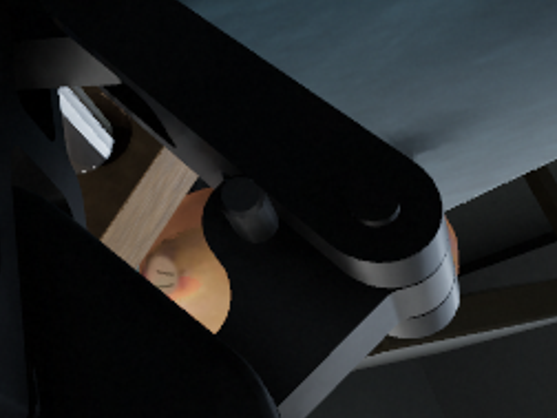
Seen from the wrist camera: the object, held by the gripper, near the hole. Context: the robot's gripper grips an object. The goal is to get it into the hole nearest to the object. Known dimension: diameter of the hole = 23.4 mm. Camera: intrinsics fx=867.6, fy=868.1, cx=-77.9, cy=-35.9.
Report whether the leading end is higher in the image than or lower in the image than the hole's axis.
lower
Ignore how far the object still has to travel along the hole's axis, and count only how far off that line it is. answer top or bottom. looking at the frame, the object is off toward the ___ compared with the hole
bottom
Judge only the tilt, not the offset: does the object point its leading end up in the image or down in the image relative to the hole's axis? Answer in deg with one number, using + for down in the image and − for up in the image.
6.9
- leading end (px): (80, 141)
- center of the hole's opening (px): (93, 129)
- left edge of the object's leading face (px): (48, 146)
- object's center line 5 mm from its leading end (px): (74, 135)
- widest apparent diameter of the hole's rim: 76 px
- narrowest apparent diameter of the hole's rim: 73 px
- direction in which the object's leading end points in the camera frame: [0.46, 0.51, 0.73]
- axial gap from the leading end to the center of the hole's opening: 14.2 mm
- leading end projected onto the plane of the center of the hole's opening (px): (90, 153)
